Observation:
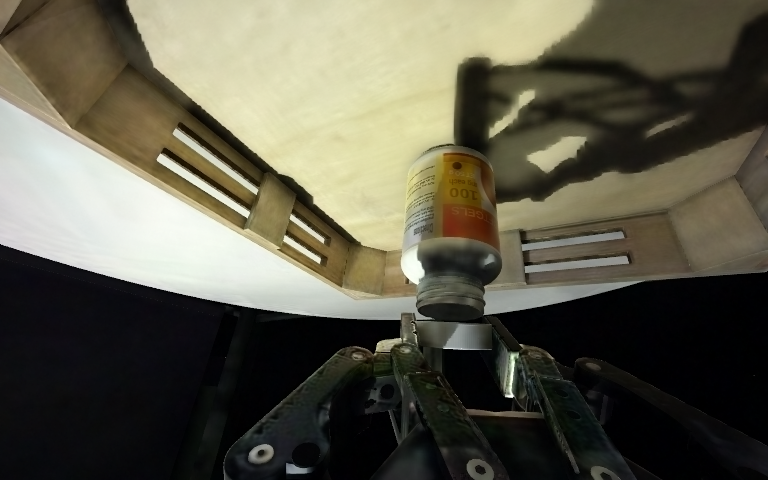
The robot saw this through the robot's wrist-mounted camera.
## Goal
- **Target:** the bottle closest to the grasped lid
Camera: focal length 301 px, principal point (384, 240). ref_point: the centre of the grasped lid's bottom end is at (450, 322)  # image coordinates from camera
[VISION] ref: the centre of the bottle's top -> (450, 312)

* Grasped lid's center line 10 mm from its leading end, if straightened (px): (450, 342)
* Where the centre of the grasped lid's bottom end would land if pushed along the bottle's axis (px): (450, 311)
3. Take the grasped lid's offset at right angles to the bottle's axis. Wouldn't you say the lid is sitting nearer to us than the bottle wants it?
Yes
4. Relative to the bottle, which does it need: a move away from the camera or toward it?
away
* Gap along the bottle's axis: 6 mm
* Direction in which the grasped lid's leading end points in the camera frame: [0.04, -0.96, 0.27]
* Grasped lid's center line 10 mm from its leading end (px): (450, 343)
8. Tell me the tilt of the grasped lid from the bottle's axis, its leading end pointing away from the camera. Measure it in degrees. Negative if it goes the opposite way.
-13
